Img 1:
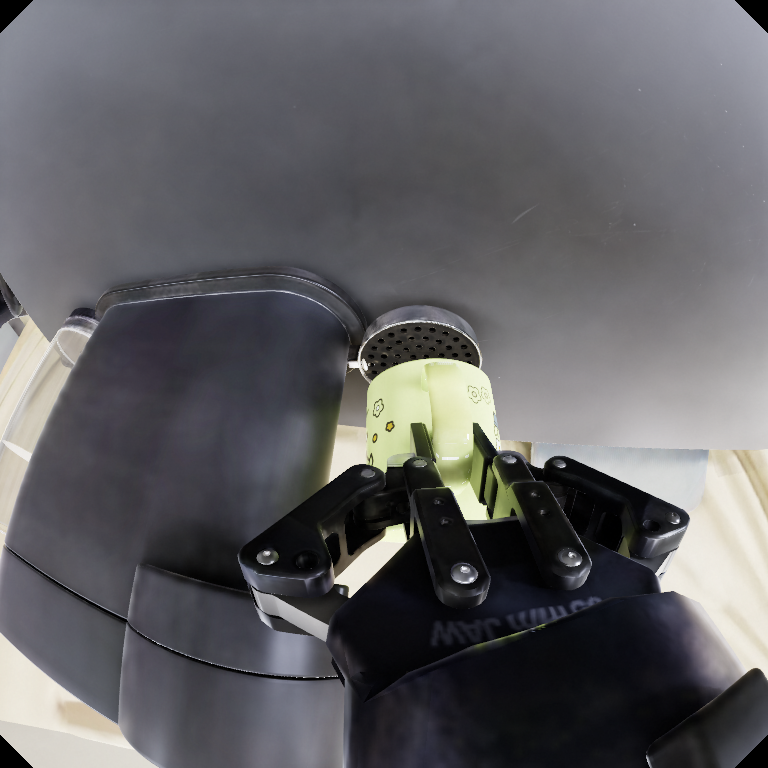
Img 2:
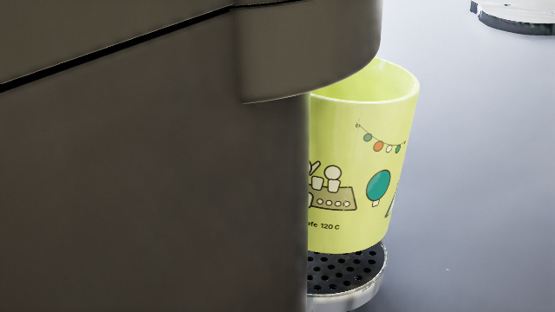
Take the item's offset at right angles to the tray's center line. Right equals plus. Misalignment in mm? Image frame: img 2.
5 mm
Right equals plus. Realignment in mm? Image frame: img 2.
-5 mm
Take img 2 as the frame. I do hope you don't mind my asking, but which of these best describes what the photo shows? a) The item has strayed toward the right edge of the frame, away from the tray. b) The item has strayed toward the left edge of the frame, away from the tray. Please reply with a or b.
a
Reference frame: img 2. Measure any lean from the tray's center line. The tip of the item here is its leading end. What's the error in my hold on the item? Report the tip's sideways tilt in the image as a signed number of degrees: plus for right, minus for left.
-6°
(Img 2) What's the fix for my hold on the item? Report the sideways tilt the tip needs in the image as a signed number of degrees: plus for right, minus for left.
6°
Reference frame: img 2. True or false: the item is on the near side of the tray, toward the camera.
False
